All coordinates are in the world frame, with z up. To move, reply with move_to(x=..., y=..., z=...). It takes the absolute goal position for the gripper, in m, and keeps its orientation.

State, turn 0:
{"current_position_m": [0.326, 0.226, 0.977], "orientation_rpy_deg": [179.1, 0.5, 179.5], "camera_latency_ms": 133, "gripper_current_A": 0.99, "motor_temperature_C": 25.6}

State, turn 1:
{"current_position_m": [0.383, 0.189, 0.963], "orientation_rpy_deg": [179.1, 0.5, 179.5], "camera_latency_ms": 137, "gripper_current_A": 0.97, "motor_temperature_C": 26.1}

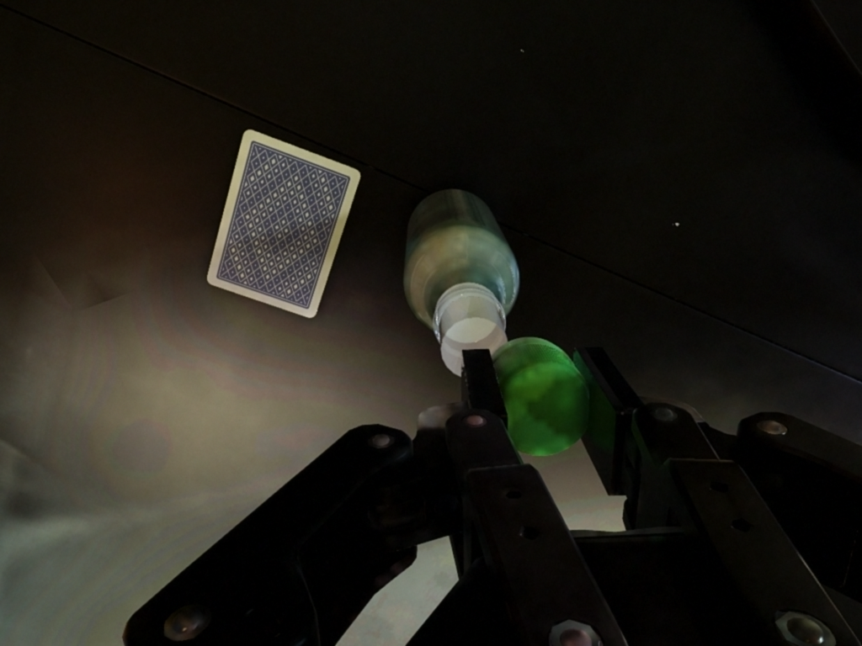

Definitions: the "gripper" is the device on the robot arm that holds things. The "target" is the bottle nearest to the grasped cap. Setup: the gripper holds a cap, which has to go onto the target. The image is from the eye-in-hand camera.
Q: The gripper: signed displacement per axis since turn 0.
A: [0.057, -0.037, -0.014]
